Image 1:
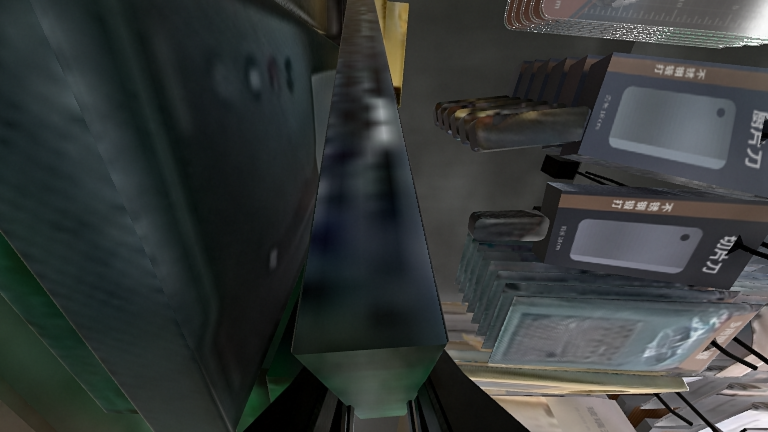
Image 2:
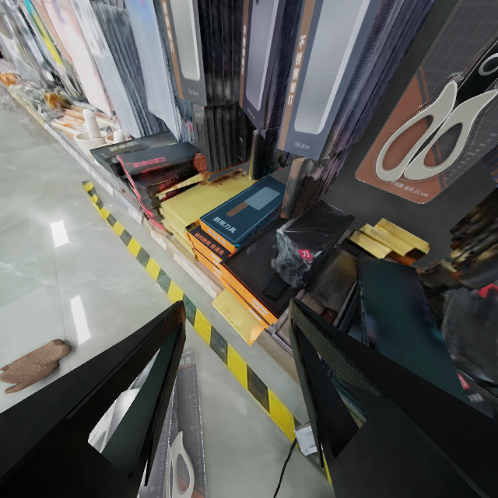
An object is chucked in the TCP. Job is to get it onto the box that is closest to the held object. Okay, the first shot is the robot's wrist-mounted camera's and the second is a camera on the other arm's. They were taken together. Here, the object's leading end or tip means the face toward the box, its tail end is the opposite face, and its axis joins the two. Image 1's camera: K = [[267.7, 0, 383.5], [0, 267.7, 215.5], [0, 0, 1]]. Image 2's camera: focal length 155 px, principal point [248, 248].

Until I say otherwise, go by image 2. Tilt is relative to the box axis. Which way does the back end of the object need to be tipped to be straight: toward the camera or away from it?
The back end needs to be tipped away from the camera.

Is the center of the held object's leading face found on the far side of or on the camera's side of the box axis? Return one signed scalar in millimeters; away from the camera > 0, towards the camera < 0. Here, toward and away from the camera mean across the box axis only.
-2

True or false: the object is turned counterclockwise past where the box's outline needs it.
True

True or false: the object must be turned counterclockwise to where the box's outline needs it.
False

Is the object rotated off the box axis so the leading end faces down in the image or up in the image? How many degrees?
7° down

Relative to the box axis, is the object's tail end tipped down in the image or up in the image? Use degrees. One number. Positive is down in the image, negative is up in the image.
-7
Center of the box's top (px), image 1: [325, 133]
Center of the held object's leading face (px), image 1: [351, 134]
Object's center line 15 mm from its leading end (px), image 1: [374, 133]
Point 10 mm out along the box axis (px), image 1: [340, 135]
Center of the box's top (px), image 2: [386, 329]
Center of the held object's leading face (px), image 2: [393, 327]
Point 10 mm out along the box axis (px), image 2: [390, 328]
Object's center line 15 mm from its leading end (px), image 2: [399, 324]
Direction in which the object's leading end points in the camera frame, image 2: [-0.01, 0.69, 0.73]
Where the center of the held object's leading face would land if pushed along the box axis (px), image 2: [385, 329]
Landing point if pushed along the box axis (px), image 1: [324, 132]
